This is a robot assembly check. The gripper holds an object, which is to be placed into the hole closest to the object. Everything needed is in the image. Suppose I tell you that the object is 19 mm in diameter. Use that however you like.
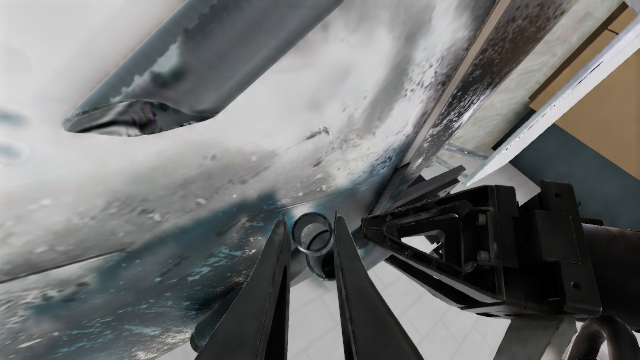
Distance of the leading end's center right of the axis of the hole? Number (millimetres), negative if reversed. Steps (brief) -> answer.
Leading end at (315, 238), hole at (331, 254)
Gap along the axis ≈ 1.7 mm
Pushed straight in, it lands at (316, 239)
Its miss has a component of 15.1 px left
Scale that way ≈ 1.83 px/mm
Offset = 15.1 / 1.83 = 8.3 mm
So: -8.3
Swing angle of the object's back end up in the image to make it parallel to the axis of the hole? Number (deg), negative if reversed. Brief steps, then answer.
Leading end at (315, 238)
20 mm back along its center line: (312, 233)
If it were straight, that would be at (309, 227)
The difference has a component of 5.3 px down in the image
At about 2.05 px/mm, that's 5.3 / 2.05 = 2.6 mm
Its back end leans asin(2.6 / 20) = 7° that way, so its leading end points up in the image
So: 7
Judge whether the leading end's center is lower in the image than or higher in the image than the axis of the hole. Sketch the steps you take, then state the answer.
Leading end at (315, 238), hole at (331, 254)
Gap along the axis ≈ 1.7 mm
Pushed straight in, it lands at (316, 239)
Its miss has a component of 15.6 px up in the image
Scale that way ≈ 1.85 px/mm
Offset = 15.6 / 1.85 = 8.4 mm
So: higher
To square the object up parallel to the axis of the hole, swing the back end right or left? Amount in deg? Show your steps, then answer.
Leading end at (315, 238)
20 mm back along its center line: (312, 233)
If it were straight, that would be at (309, 227)
The difference has a component of 3.0 px right
At about 2.06 px/mm, that's 3.0 / 2.06 = 1.5 mm
Its back end leans asin(1.5 / 20) = 4° that way, so its leading end points left
So: left, 4°
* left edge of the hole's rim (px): (308, 254)
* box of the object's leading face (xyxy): [298, 220, 333, 256]
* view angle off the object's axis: 8°
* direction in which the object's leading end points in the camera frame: [0.06, 0.33, 0.94]
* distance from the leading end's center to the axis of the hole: 11.8 mm
